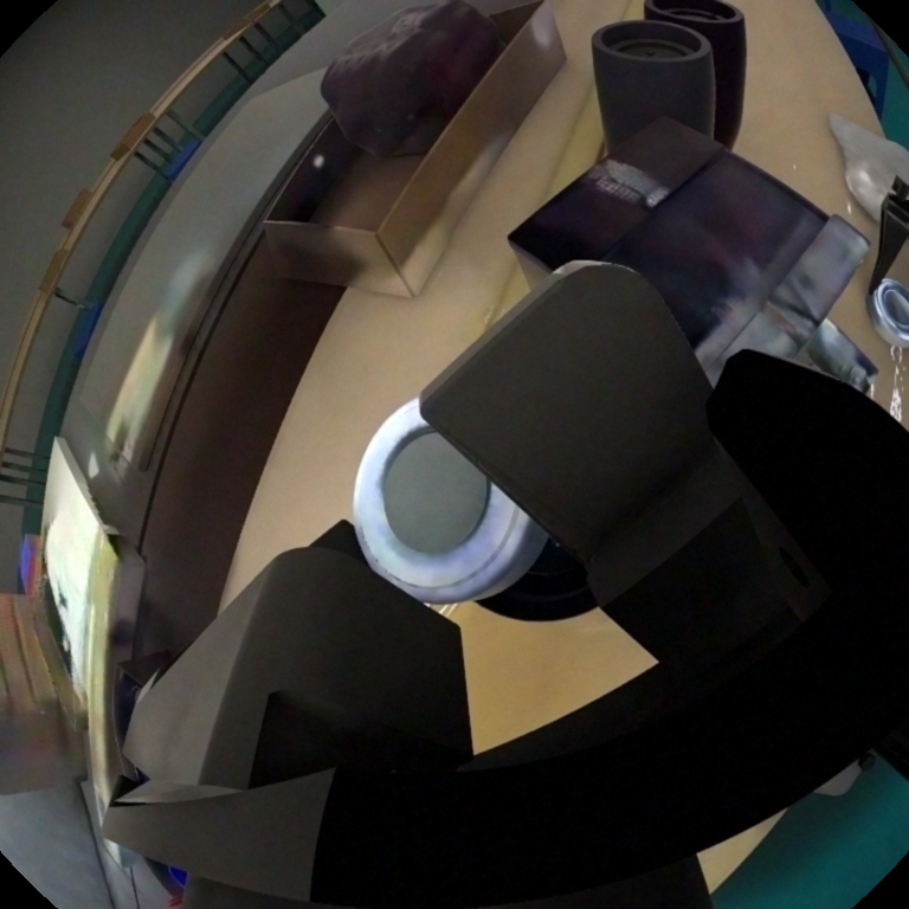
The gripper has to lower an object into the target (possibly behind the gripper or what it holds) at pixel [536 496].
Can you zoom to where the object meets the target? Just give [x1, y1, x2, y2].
[280, 260, 750, 730]
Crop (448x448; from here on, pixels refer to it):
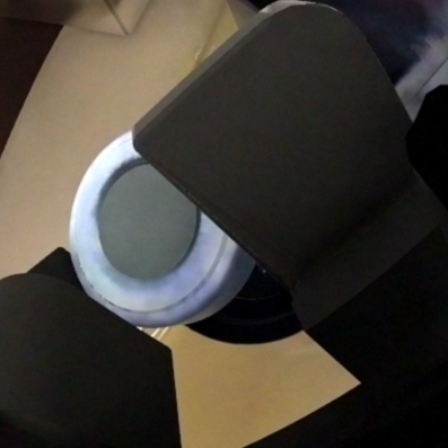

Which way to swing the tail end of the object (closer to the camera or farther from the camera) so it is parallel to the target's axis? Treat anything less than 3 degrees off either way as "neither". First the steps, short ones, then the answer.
If it were straight, the object would be seen about 22° from end-on
It's seen about 31° from end-on
Its tail end leans 31 - 22 = 9° farther from the camera, so its leading end points closer to the camera
Final answer: Closer

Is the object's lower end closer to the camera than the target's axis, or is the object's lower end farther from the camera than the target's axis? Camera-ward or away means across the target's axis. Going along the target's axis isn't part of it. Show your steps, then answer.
Leading end at (169, 227), target at (243, 225)
Gap along the axis ≈ 5.9 mm
Pushed straight in, it lands at (176, 229)
Its miss has a component of 62.7 px farther from the camera
Scale that way ≈ 3.05 px/mm
Offset = 62.7 / 3.05 = 20.6 mm
Final answer: Farther
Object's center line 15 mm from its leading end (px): (142, 220)
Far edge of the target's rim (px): (156, 196)
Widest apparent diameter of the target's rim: 199 px
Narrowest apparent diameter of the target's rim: 191 px
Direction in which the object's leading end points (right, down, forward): [0.51, 0.23, 0.83]
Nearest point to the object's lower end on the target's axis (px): (240, 223)
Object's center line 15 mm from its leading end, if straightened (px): (149, 222)
